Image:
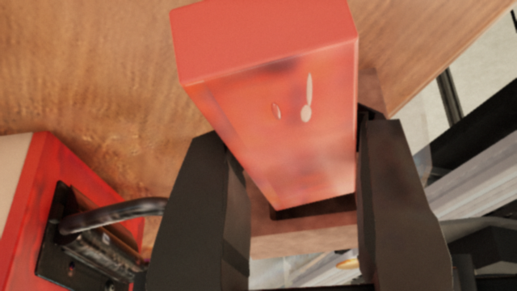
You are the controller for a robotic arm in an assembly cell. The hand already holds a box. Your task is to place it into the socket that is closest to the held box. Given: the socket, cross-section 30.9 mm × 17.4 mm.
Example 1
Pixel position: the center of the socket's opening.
[311, 192]
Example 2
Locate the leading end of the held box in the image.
[310, 182]
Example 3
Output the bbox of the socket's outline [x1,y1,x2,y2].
[266, 164, 360, 221]
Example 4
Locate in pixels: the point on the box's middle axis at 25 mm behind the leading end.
[305, 160]
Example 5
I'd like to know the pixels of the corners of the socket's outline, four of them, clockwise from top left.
[266, 176], [352, 164], [360, 209], [270, 221]
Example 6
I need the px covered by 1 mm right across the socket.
2.9
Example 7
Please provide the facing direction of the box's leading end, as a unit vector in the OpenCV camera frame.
[0.16, 0.33, 0.93]
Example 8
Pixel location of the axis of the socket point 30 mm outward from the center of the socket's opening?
[302, 149]
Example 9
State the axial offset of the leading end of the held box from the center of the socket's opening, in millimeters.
5
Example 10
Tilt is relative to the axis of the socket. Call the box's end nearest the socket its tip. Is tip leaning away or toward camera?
away
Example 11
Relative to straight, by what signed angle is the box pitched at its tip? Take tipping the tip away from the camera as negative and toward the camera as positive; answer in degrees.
-11°
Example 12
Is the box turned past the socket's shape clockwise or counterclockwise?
counterclockwise
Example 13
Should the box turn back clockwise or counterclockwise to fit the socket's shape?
clockwise
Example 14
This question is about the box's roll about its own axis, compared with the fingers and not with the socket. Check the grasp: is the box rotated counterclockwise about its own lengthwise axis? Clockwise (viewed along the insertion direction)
Yes
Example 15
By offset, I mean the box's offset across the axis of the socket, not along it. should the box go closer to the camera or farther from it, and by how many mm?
closer to the camera, 2 mm
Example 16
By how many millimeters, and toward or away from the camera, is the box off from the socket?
2 mm away from the camera.
